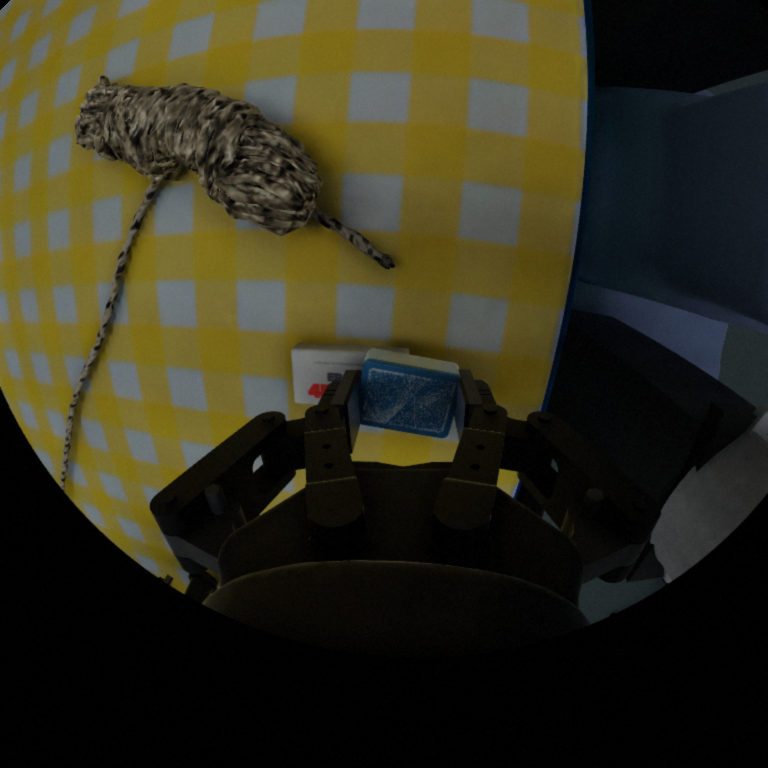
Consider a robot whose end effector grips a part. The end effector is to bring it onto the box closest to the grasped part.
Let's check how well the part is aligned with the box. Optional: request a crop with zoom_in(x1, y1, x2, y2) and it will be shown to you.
zoom_in(170, 240, 630, 700)
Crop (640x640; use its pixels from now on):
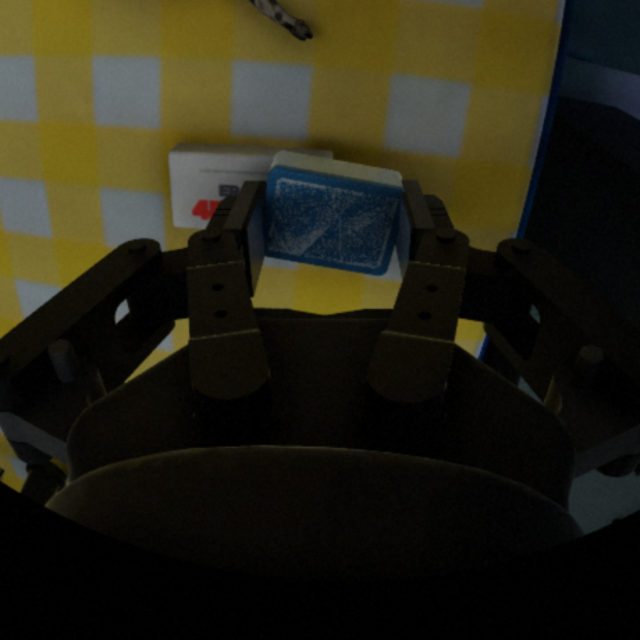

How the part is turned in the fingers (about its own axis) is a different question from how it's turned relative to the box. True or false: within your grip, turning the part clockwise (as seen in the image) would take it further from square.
True

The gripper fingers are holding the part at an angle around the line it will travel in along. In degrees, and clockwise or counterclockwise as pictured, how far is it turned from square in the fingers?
11 degrees, clockwise

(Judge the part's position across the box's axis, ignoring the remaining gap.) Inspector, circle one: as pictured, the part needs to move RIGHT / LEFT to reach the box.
Left

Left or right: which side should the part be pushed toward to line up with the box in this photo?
left

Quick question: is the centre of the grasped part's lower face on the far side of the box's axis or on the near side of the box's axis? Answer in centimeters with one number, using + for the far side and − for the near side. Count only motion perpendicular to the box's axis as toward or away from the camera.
-0.85

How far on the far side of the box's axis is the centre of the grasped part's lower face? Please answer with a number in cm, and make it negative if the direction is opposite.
-0.85

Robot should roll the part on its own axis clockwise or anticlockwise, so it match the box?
anticlockwise

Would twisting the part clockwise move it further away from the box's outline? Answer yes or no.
Yes
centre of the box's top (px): (248, 195)
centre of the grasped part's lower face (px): (331, 200)
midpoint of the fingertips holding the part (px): (331, 213)
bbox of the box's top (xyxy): [166, 151, 333, 239]
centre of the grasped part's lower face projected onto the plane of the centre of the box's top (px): (331, 193)
